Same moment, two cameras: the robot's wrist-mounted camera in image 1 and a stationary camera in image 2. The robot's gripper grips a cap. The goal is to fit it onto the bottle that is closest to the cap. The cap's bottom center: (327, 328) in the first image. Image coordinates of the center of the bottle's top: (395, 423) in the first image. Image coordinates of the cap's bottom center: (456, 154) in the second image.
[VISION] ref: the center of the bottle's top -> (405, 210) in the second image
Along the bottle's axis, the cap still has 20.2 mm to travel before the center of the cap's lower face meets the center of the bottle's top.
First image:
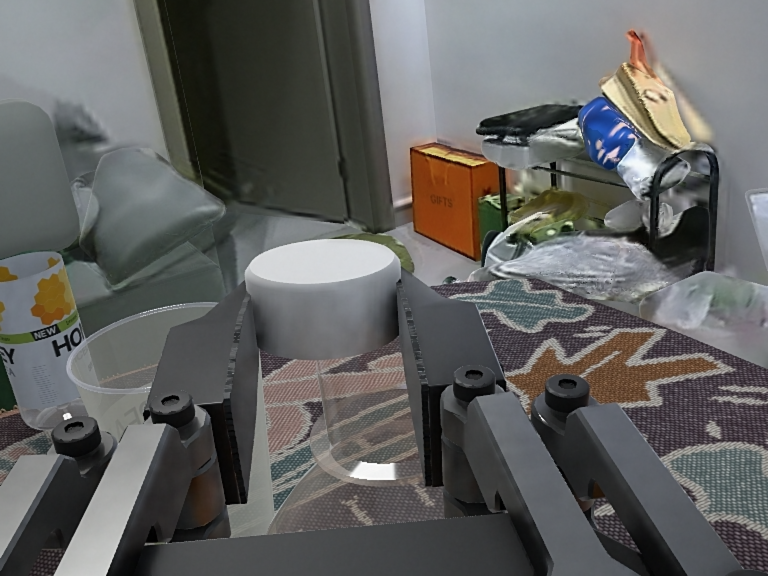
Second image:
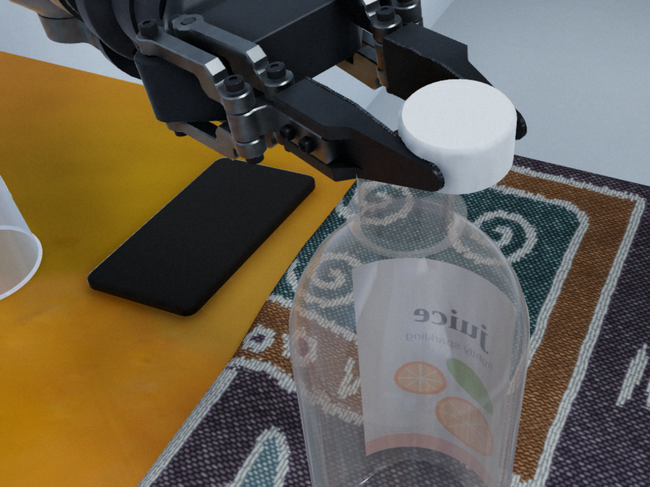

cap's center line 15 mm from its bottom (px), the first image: (322, 261)
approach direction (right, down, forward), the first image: [0.11, 0.91, 0.39]
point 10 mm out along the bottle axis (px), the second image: (405, 185)
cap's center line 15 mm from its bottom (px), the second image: (456, 113)
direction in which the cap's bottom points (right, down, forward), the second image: [0.10, 0.67, 0.74]
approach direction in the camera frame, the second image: [0.08, 0.73, 0.68]
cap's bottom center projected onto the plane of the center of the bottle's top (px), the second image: (454, 207)
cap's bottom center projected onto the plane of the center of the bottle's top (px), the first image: (340, 409)

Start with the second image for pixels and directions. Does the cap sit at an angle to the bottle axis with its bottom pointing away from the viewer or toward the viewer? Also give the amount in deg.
away, 5°

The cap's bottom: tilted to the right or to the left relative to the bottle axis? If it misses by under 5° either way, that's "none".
none

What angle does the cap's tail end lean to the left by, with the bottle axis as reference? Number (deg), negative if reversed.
1

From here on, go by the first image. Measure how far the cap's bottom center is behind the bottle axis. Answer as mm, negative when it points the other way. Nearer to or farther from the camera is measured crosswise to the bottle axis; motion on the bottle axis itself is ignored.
9

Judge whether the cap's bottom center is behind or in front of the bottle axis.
behind

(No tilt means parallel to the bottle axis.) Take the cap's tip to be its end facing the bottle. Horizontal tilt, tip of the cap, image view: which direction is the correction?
Right
